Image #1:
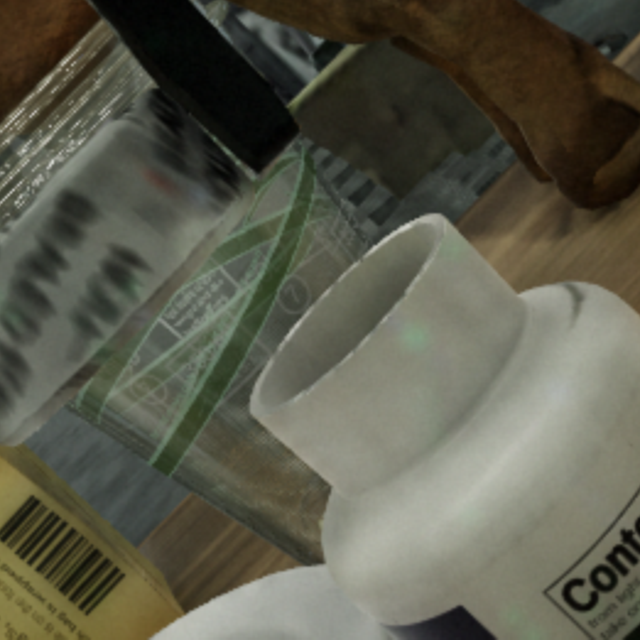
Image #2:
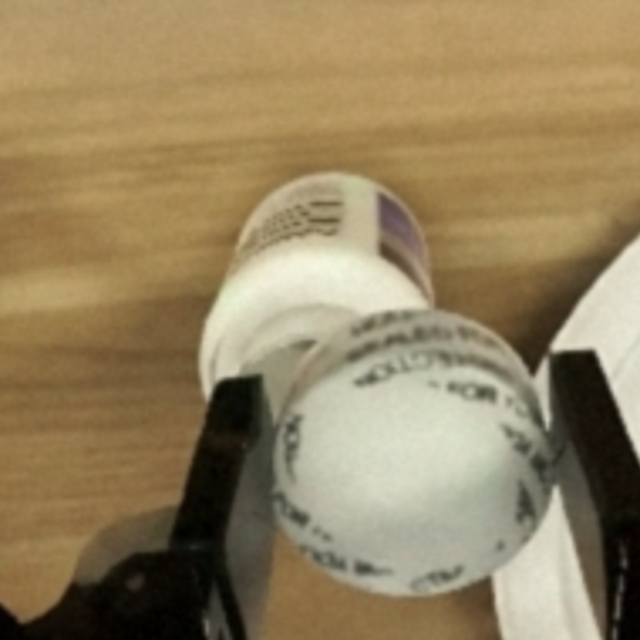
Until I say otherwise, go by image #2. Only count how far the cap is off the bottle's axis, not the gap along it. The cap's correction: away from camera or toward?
Away from the camera.

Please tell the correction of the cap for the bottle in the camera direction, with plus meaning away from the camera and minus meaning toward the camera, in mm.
+9.3 mm

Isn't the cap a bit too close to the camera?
Yes

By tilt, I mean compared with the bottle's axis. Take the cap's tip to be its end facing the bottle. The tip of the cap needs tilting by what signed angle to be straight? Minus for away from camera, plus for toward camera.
-5°

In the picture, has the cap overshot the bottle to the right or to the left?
It has overshot to the right.

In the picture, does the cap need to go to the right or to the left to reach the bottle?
It needs to go to the left.
